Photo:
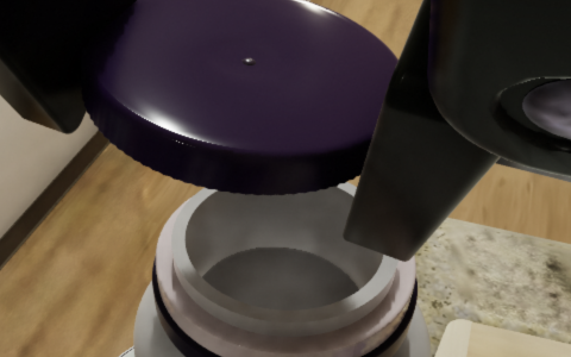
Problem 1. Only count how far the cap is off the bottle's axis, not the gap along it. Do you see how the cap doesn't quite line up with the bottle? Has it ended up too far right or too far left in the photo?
It's ended up too far left.
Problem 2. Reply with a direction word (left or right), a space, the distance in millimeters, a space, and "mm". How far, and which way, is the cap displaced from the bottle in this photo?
left 6.3 mm
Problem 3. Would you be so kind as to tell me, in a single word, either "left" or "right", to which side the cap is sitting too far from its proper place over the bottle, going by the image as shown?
left
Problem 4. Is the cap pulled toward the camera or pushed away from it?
pushed
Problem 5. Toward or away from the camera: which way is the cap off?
Away from the camera
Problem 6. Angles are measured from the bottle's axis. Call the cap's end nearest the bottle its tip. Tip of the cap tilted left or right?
Left
